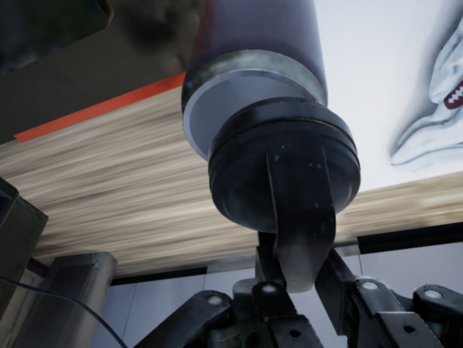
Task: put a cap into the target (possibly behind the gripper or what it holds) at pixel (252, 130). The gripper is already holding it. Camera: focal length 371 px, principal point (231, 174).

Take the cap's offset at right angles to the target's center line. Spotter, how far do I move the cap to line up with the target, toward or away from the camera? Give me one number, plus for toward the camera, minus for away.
+6.1 mm
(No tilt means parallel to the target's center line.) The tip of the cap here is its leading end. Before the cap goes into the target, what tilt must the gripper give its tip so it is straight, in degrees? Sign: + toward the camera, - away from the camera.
-3°
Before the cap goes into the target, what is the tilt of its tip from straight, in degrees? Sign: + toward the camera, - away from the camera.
+3°
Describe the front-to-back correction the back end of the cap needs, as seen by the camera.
Leaning toward the camera
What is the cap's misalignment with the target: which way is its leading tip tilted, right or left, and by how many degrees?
Left, 6 degrees
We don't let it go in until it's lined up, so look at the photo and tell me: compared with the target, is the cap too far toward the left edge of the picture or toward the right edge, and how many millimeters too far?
Toward the right edge, 14.7 mm
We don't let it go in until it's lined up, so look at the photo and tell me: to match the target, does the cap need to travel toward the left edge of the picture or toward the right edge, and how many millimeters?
Toward the left edge, 14.7 mm
